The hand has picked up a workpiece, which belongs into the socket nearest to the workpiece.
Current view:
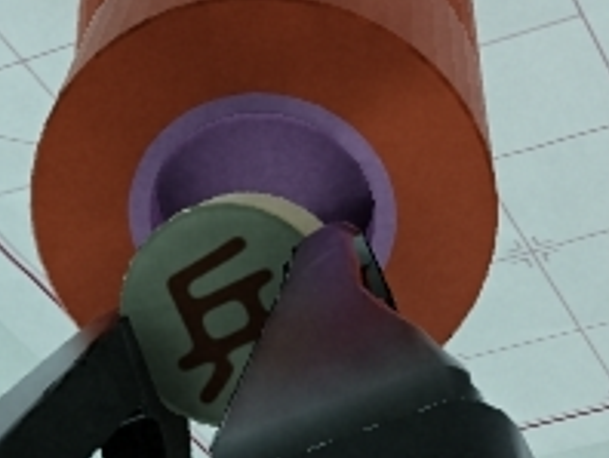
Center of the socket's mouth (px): [261, 217]
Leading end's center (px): [251, 299]
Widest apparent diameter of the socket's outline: 226 px
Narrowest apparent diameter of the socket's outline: 202 px
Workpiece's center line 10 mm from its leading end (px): [232, 312]
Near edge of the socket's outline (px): [276, 114]
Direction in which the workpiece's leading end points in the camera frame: [0.20, 0.00, 0.98]
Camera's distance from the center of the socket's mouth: 22.1 cm
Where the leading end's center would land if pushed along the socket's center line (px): [259, 241]
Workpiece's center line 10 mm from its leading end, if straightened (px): [245, 343]
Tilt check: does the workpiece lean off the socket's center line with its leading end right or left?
Right
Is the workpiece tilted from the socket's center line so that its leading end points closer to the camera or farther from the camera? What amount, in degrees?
Farther, 19°
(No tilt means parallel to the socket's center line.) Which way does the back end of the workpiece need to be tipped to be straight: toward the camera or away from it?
The back end needs to be tipped away from the camera.
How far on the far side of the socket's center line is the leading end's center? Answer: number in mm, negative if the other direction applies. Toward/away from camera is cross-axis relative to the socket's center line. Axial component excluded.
3.3
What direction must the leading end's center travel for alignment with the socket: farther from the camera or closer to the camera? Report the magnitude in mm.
Closer, 3.3 mm
